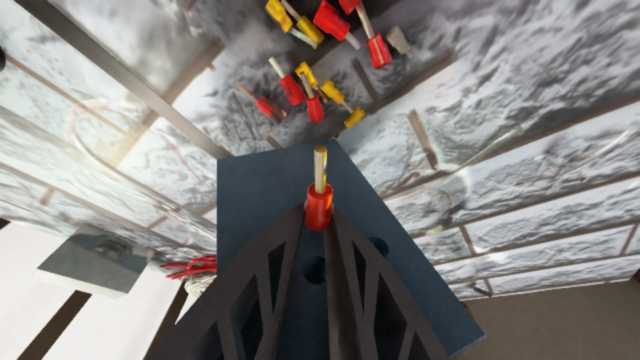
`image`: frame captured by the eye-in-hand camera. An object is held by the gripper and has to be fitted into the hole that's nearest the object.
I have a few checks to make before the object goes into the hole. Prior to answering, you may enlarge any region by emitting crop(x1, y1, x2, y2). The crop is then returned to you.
crop(220, 90, 450, 320)
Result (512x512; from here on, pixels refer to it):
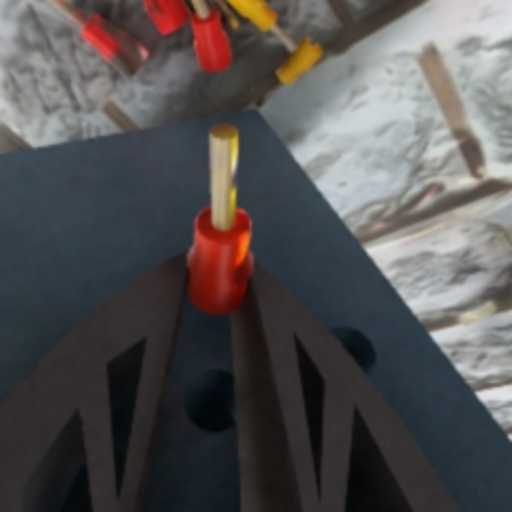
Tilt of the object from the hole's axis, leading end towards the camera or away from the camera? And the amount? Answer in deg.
0°
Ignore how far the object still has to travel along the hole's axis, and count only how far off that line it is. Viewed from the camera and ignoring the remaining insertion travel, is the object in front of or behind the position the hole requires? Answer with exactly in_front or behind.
behind
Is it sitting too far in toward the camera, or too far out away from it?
Too far out away from it
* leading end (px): (218, 288)
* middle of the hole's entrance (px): (214, 399)
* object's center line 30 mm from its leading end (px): (229, 148)
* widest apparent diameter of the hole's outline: 63 px
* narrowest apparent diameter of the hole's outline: 62 px
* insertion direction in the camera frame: [-0.03, 0.72, 0.69]
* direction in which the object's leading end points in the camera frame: [-0.05, 0.72, 0.69]
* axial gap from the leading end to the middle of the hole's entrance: 21 mm
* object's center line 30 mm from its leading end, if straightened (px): (224, 147)
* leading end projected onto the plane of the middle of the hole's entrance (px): (215, 350)
